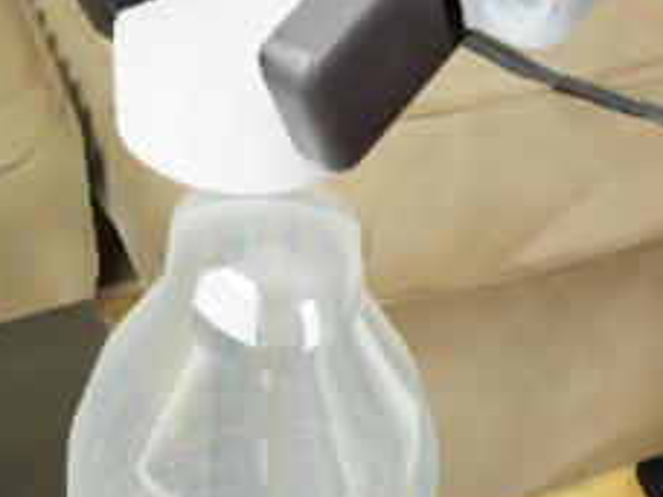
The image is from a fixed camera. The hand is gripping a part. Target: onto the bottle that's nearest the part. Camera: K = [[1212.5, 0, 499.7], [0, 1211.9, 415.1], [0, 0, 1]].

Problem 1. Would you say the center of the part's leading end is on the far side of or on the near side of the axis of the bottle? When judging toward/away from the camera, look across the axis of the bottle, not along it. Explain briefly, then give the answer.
Bottom at (237, 124), bottle at (267, 228)
Gap along the axis ≈ 13.0 mm
Pushed straight on, it lands at (235, 205)
Its miss has a component of 21.7 px to the far side
Scale that way ≈ 4.73 px/mm
Offset = 21.7 / 4.73 = 4.6 mm
=> far side
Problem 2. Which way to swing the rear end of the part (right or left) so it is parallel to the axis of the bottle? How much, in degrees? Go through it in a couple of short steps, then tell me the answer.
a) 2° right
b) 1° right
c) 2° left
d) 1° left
Bottom at (237, 124)
10 mm back along its center line: (241, 54)
If it were straight, that would be at (238, 56)
The difference has a component of 2.5 px right
At about 8.39 px/mm, that's 2.5 / 8.39 = 0.3 mm
Its rear end leans asin(0.3 / 10) = 2° that way, so its bottom points left
=> c
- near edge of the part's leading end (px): (234, 193)
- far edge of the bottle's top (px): (268, 170)
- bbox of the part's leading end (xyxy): [116, 63, 351, 194]
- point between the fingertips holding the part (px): (192, 60)
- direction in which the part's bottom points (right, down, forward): [-0.20, 0.69, 0.69]
